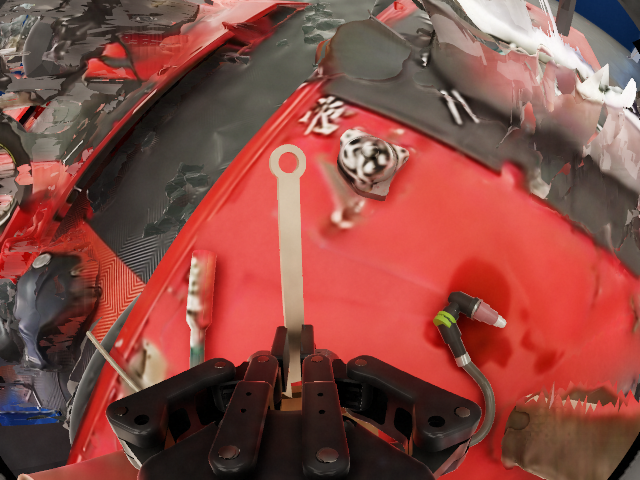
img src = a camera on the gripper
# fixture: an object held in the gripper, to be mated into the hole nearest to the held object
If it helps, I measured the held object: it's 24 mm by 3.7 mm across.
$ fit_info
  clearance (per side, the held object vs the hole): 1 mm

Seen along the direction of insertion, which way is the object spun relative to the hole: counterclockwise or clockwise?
It's spun counterclockwise.

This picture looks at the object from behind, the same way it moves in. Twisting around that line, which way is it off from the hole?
Counterclockwise.

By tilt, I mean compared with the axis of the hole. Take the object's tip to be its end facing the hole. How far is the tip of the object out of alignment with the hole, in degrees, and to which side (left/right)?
8.1 degrees, left

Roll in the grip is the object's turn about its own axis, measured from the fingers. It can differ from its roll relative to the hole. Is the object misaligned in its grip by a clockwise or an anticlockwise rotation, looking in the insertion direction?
Anticlockwise

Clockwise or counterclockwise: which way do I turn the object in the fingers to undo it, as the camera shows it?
clockwise
